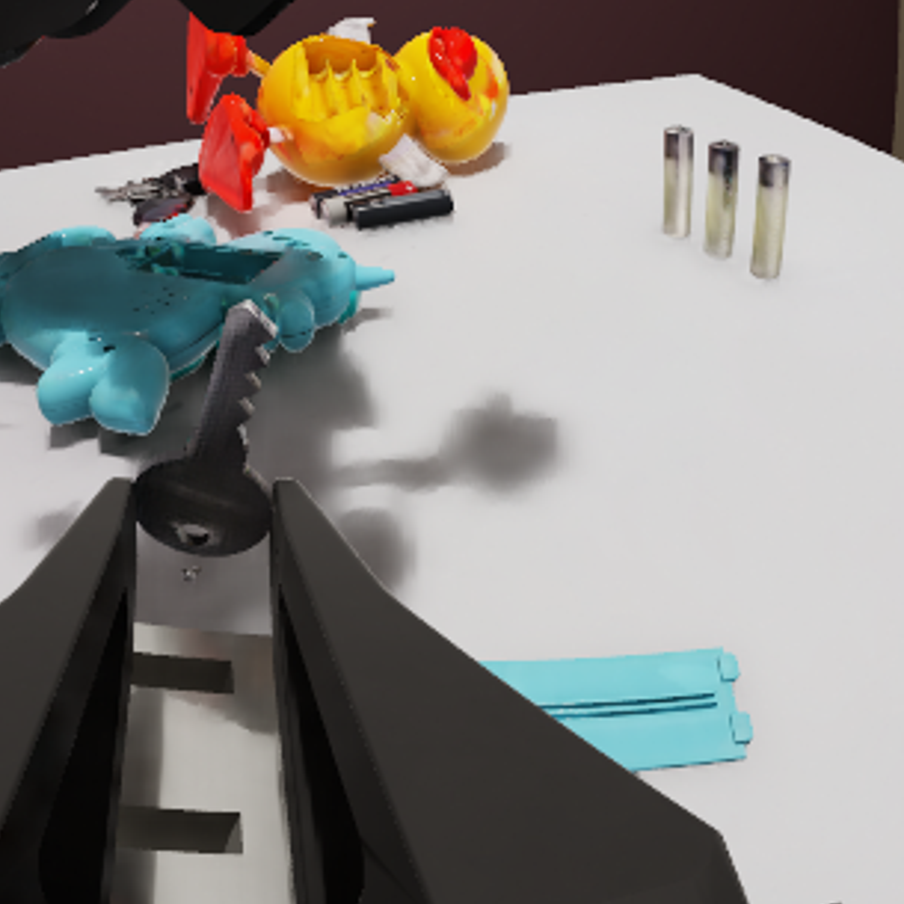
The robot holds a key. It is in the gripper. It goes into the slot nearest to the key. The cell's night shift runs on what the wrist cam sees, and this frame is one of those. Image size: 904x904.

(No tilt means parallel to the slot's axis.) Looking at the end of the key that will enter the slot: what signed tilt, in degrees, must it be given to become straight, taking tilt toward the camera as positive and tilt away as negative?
6°

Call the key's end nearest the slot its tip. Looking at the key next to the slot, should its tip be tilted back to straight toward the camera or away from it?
Its tip should be tilted back toward the camera.

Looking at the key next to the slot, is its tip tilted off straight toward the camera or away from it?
Its tip is tilted off away from the camera.

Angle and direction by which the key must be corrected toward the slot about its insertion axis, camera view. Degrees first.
9° counterclockwise

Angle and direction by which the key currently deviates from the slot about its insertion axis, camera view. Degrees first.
9° clockwise

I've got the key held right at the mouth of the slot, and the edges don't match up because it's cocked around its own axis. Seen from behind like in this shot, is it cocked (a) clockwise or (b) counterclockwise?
a

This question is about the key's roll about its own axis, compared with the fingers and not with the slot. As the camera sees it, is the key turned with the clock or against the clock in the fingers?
with

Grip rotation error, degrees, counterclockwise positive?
-9°

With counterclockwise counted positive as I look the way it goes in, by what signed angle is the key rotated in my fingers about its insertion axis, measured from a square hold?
-9°
